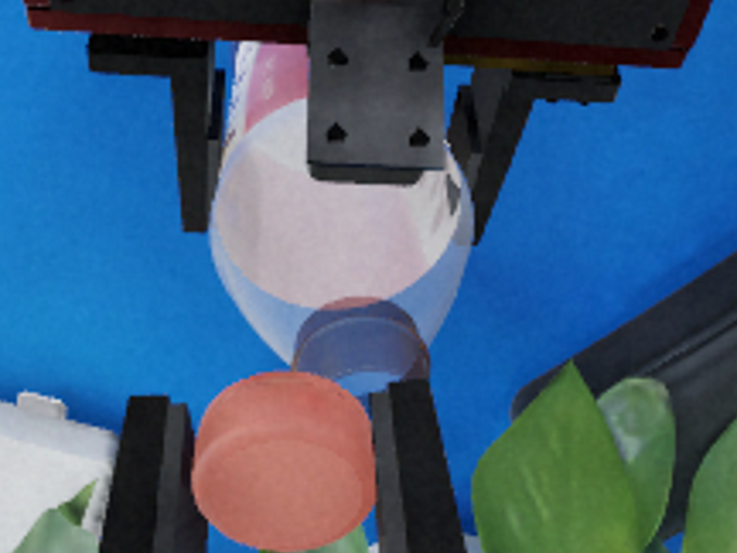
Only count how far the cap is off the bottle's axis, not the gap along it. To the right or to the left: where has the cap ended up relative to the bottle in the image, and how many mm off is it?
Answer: To the left, 15 mm
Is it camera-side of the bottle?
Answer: Yes.
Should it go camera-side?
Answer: No.
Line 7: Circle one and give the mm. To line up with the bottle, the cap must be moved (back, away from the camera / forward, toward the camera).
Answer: Back, away from the camera, 10 mm
